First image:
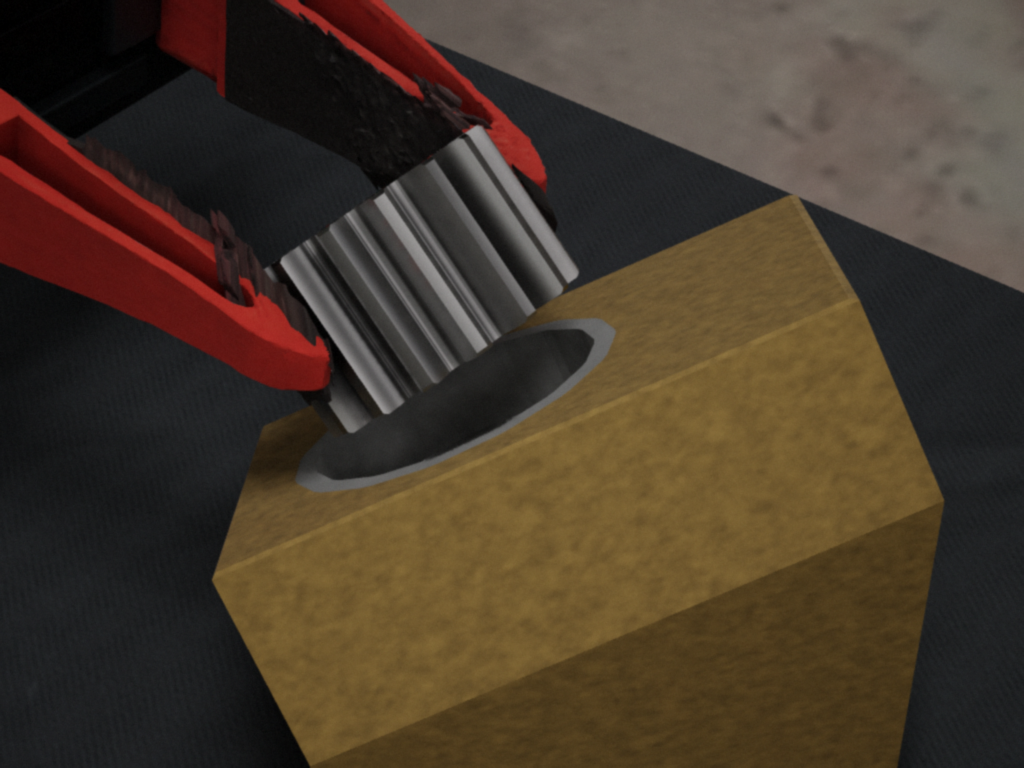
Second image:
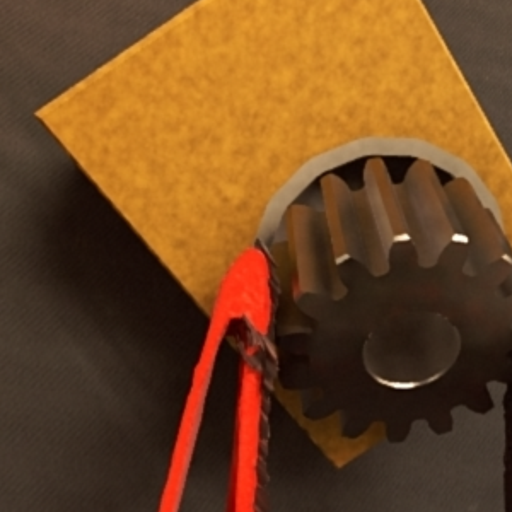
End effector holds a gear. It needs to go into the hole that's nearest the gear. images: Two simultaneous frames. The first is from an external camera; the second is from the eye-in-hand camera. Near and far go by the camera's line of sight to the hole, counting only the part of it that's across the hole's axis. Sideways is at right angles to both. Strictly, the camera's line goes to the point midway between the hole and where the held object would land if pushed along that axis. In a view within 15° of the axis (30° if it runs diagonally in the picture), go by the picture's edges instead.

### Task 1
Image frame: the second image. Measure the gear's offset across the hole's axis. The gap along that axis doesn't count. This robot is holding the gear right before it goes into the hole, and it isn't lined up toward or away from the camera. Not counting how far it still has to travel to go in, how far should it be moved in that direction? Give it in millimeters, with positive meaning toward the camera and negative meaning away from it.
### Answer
-3.7 mm
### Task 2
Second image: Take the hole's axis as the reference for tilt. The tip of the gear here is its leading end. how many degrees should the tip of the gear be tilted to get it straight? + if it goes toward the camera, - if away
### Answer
-11°
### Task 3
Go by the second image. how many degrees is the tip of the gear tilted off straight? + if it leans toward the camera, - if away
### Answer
+11°
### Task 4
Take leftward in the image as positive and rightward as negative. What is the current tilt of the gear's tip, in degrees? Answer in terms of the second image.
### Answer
-7°
